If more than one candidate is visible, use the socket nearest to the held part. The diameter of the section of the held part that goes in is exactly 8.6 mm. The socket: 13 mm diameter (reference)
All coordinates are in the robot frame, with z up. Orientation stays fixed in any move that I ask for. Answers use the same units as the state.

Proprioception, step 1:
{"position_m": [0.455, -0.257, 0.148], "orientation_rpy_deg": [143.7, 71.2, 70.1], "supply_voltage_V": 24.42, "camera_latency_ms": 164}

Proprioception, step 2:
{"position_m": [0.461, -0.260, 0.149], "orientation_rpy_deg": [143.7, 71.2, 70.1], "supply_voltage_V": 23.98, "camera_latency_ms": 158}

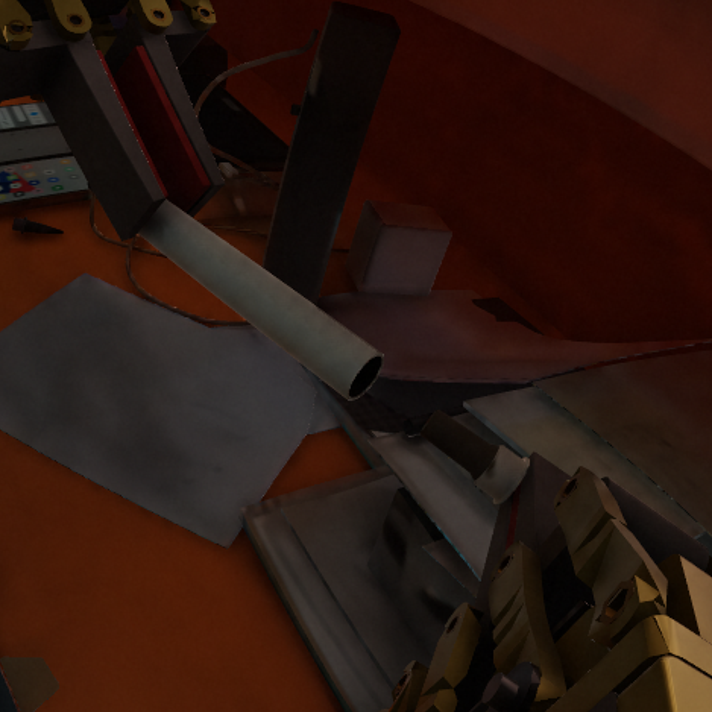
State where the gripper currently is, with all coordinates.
[0.461, -0.260, 0.149]
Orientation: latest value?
[143.7, 71.2, 70.1]
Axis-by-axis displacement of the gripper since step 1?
[0.006, -0.003, 0.001]
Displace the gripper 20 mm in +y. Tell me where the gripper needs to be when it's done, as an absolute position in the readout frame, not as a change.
[0.461, -0.240, 0.149]
